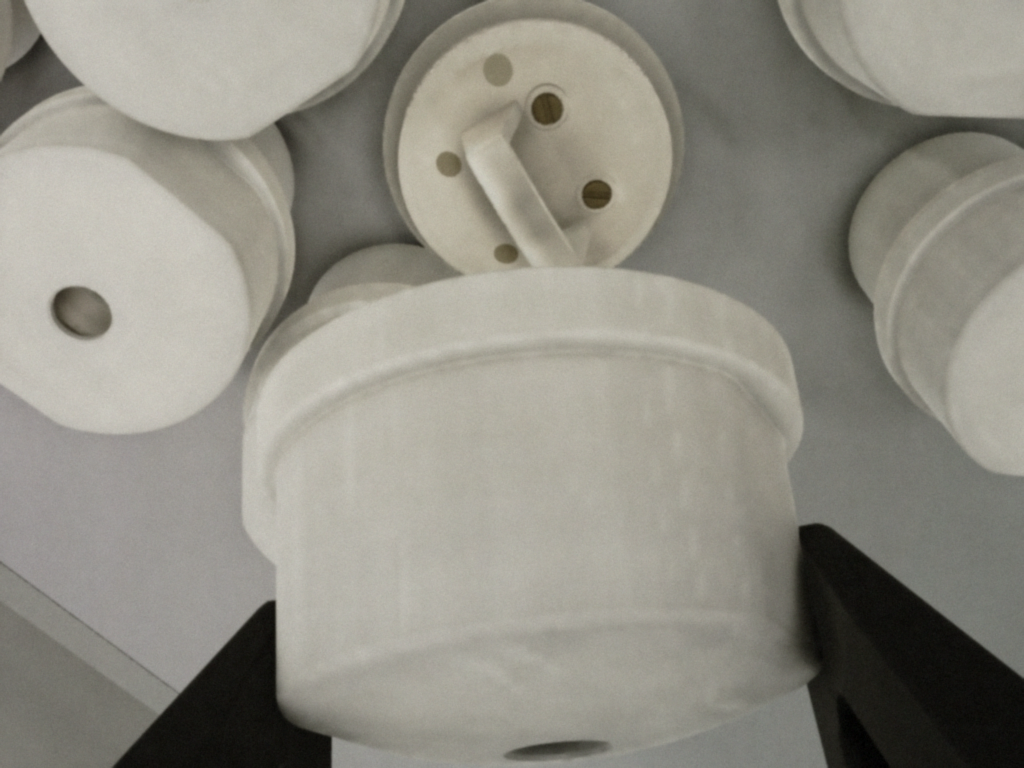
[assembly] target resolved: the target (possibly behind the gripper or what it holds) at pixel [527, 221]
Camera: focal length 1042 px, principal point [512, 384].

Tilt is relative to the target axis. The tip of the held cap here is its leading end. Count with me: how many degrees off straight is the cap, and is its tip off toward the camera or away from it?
33 degrees, toward the camera.

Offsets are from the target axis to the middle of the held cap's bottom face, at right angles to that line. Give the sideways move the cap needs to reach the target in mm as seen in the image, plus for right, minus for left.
+2 mm

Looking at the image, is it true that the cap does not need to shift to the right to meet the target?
No

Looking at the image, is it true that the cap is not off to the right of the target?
Yes
